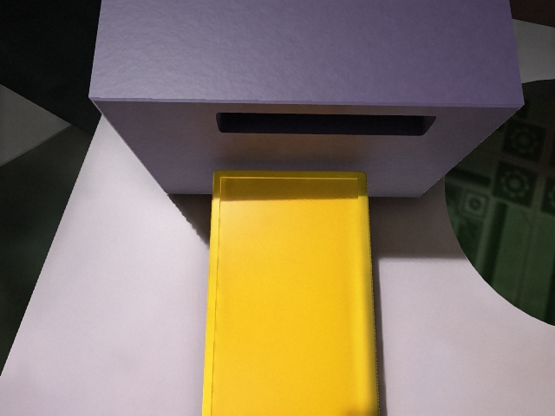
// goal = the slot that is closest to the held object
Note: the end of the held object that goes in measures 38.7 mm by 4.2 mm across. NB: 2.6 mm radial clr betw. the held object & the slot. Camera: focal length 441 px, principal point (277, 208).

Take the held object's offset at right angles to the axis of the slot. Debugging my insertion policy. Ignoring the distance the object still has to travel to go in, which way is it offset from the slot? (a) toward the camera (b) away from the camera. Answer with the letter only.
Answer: b
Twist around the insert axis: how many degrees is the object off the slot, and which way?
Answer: 3°, counterclockwise
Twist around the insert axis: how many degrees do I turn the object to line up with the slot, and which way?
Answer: 3°, clockwise
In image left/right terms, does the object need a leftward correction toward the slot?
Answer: No
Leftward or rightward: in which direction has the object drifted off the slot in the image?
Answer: Leftward
